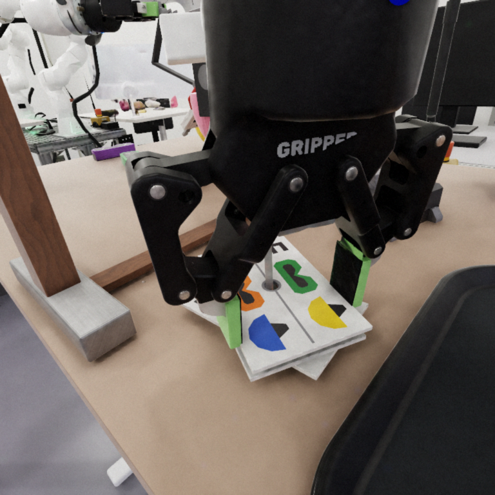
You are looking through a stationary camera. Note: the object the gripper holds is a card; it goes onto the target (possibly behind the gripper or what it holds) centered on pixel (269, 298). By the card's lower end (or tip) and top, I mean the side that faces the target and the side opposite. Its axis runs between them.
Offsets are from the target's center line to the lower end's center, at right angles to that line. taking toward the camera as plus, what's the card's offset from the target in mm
+3.3 mm
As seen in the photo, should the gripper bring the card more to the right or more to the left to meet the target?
It should bring it more to the left.
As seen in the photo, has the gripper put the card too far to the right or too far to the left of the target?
It has put it too far to the right.
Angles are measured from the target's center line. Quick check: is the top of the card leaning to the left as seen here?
No.
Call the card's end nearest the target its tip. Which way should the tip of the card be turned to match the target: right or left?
Right
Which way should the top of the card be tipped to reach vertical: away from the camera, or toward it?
away
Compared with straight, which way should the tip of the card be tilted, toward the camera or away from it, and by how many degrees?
Toward the camera, 4°
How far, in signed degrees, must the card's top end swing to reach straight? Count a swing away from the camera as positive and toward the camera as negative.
+4°
